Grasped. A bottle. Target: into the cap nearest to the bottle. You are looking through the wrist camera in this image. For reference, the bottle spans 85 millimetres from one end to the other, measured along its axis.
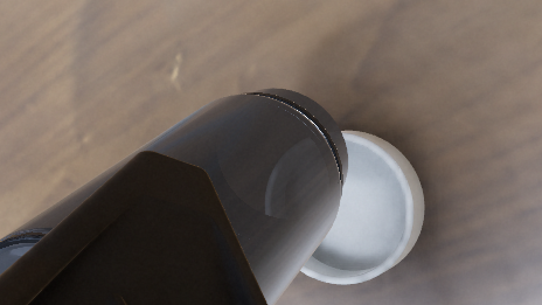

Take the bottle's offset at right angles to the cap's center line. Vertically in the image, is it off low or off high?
High
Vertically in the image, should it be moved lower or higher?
Lower
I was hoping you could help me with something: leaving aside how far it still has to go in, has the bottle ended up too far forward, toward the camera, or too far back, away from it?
back
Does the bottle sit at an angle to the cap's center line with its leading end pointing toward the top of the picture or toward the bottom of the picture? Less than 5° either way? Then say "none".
up
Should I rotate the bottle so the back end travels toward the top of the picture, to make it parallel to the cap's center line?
yes
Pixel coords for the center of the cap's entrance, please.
x=334, y=208
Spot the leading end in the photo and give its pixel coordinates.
x=279, y=155
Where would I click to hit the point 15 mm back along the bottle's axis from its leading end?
x=254, y=179
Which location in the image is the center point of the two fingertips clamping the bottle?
x=96, y=232
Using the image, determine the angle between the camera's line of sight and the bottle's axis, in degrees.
28.3
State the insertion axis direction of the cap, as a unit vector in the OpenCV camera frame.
[0.54, -0.04, 0.84]
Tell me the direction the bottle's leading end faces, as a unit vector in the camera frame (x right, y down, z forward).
[0.49, -0.31, 0.81]
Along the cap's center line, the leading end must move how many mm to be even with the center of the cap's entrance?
17.1 mm
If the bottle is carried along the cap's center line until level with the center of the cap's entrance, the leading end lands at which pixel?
x=308, y=151
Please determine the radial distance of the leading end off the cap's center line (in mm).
14.6
